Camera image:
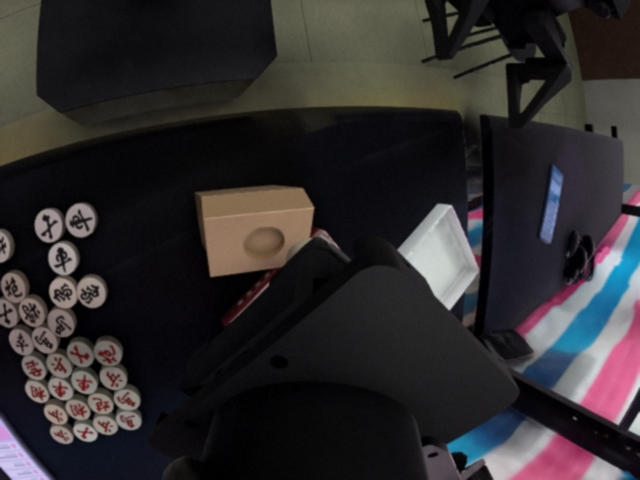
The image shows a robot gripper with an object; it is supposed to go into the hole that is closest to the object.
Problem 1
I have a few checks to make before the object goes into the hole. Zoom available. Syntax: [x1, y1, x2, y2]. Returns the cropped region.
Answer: [210, 130, 370, 290]
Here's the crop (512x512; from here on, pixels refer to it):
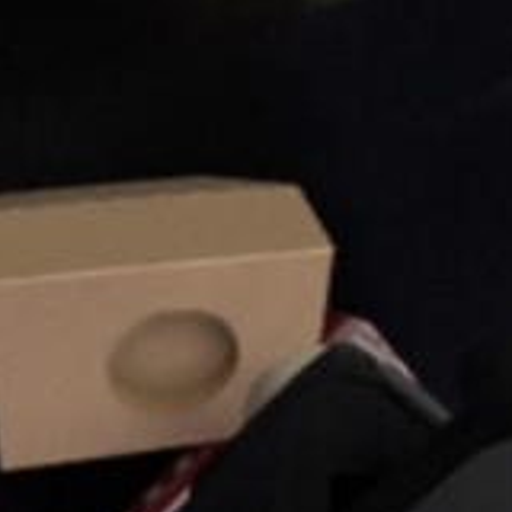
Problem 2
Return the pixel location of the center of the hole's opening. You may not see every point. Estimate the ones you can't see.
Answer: (172, 364)
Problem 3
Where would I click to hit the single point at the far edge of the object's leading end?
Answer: (337, 464)
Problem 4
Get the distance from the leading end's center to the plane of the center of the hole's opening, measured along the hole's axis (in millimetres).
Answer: 38 mm
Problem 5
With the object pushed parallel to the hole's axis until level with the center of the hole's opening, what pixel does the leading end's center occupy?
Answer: (258, 278)
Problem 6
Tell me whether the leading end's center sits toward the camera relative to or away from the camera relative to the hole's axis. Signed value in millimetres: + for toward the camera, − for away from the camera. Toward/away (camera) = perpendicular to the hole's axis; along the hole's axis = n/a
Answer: 13
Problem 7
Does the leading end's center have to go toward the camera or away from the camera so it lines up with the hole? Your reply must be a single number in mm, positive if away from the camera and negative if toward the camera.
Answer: 13
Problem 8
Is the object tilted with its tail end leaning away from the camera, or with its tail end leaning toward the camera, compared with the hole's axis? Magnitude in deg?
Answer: Toward, 9°
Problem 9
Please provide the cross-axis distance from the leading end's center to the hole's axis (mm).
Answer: 25 mm
